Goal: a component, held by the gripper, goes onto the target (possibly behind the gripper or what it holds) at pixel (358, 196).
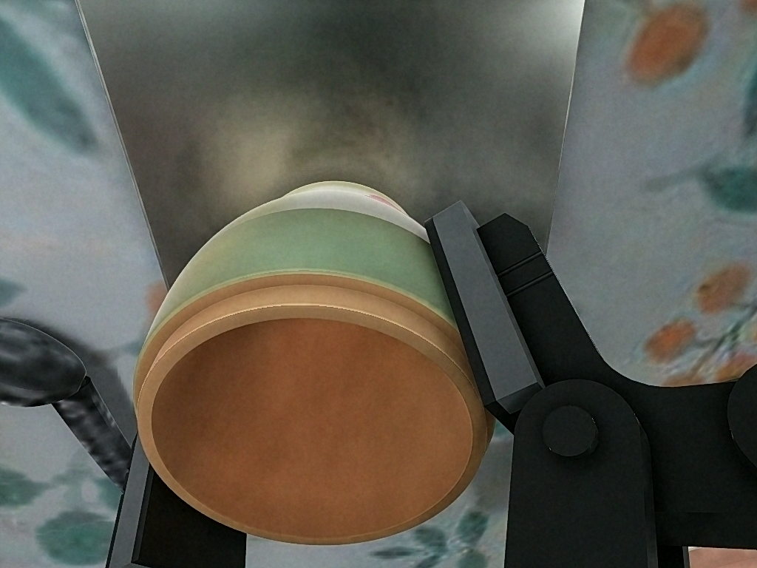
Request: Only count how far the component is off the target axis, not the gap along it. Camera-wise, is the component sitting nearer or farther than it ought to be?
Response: farther

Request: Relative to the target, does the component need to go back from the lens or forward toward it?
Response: Forward toward the lens, 11 mm.
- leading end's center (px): (338,260)
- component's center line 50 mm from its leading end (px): (317,417)

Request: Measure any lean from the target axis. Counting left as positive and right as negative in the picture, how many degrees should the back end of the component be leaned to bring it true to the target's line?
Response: -8°

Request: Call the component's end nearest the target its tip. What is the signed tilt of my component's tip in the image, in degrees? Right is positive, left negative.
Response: 8°
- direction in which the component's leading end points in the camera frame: [0.00, -0.54, 0.84]

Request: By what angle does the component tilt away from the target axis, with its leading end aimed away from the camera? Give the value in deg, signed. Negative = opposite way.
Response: 2
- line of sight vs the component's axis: 30 degrees
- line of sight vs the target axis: 24 degrees
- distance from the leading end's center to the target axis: 14 mm
